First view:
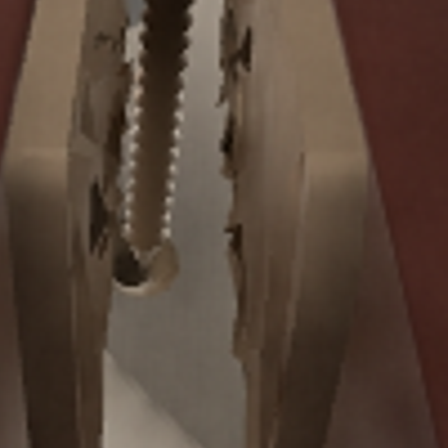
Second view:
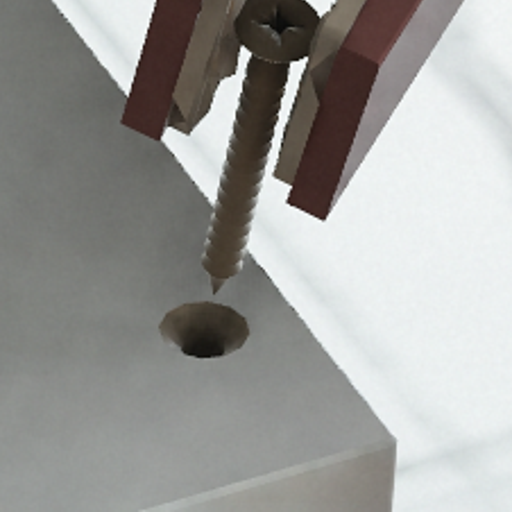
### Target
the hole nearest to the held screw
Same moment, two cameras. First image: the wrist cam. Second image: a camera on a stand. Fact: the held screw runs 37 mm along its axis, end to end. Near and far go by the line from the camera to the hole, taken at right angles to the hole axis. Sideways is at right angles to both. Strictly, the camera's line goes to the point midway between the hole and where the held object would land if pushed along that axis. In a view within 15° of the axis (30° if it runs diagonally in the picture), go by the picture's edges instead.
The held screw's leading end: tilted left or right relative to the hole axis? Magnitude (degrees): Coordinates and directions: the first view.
Right, 14 deg

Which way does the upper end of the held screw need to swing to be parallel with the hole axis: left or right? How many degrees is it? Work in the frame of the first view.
Right, 14 deg

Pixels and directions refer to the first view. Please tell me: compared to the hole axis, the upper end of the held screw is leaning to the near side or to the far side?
Far side

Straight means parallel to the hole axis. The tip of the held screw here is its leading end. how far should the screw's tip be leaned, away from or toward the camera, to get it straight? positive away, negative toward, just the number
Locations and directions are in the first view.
+7°

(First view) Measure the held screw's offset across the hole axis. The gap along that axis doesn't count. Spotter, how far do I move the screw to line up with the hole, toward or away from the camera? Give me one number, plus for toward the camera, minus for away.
-2 mm

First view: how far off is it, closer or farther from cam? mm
closer, 2 mm
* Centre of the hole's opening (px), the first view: [136, 258]
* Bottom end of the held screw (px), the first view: [142, 271]
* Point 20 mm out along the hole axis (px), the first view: [204, 126]
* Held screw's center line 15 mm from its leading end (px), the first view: [155, 141]
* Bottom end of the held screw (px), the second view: [213, 295]
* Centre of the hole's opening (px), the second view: [204, 329]
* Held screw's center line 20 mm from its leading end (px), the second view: [248, 151]
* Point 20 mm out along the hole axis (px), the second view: [212, 142]
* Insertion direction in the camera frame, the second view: [-0.05, 0.82, 0.57]
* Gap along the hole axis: 2 mm
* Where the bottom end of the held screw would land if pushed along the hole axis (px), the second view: [212, 313]
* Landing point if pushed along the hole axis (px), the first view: [136, 281]

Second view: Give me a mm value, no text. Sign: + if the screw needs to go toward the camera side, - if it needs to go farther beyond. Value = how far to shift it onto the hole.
2

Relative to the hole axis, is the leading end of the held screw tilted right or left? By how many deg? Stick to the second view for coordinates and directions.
Left, 7 deg

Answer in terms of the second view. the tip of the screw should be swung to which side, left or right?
right
